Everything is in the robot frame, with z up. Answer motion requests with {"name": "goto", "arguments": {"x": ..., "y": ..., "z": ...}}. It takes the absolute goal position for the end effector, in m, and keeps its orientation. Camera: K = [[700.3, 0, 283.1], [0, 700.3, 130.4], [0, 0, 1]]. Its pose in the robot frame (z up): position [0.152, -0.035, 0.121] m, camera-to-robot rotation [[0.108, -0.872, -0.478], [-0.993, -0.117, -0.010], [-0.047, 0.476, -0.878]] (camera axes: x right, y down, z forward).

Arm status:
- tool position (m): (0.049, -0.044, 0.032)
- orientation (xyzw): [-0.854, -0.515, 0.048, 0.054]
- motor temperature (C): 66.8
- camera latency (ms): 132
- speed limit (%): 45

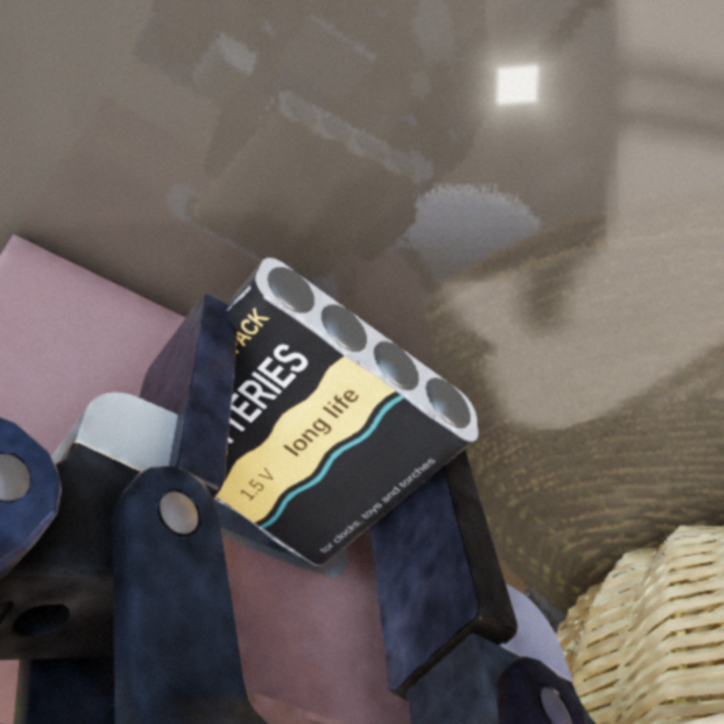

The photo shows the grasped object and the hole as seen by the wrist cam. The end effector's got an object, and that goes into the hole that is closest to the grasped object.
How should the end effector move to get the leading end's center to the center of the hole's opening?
{"name": "goto", "arguments": {"x": 0.048, "y": -0.042, "z": 0.033}}
